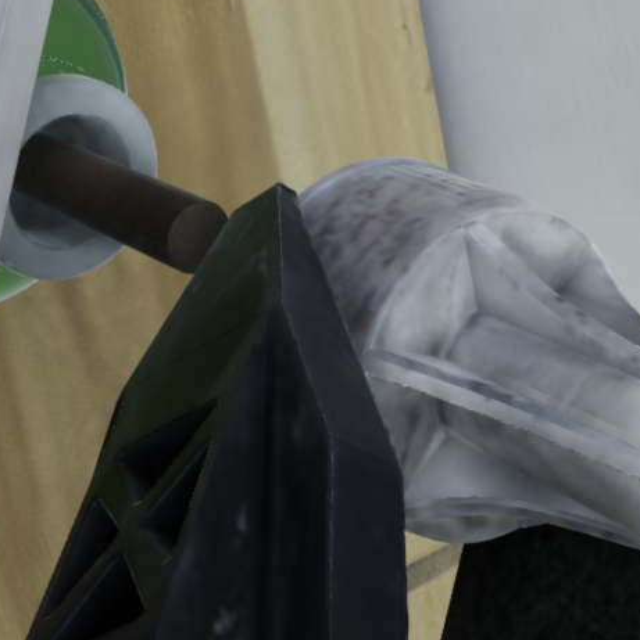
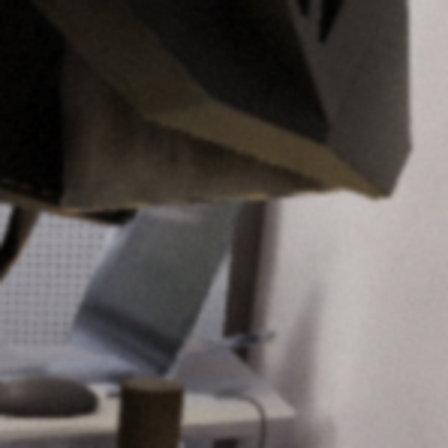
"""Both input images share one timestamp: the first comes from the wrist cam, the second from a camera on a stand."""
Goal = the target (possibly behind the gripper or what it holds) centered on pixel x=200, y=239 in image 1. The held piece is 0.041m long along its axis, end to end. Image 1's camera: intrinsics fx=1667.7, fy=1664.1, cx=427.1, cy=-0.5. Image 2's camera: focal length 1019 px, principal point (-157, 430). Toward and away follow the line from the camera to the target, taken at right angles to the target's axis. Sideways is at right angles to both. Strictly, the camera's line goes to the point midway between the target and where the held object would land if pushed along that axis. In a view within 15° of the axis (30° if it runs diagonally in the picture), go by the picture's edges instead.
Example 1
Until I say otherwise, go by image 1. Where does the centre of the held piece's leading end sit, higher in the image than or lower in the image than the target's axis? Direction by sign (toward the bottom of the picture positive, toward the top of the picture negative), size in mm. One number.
0.0

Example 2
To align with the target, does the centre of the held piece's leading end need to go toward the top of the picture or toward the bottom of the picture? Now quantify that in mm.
0.0 mm

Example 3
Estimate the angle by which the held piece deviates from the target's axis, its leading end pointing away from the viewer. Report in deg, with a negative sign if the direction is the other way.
7

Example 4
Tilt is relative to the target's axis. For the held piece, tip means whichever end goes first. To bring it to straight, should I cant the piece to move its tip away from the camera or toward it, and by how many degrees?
Tip toward the camera, 7°

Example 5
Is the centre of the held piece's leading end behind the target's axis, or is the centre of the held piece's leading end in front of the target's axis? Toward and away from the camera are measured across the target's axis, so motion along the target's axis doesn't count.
behind
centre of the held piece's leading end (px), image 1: (373, 319)
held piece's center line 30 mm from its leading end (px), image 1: (612, 428)
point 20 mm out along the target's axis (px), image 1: (336, 301)
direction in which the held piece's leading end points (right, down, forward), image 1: [-0.58, -0.10, 0.81]
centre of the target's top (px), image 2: (152, 383)
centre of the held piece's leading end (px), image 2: (199, 202)
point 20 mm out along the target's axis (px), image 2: (166, 203)
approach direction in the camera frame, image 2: [0.01, 0.96, 0.29]
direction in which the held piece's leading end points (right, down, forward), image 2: [0.07, 0.98, 0.18]
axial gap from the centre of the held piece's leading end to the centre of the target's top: 20.4 mm
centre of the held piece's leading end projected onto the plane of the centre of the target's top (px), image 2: (182, 391)
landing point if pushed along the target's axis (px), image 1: (233, 255)

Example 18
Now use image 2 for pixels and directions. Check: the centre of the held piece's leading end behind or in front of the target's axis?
in front

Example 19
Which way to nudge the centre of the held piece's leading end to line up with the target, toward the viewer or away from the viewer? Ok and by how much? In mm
away, 3.0 mm

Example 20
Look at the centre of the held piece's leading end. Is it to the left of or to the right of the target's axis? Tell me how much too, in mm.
right, 3.3 mm

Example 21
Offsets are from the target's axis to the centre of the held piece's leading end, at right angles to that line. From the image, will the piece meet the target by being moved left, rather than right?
Yes
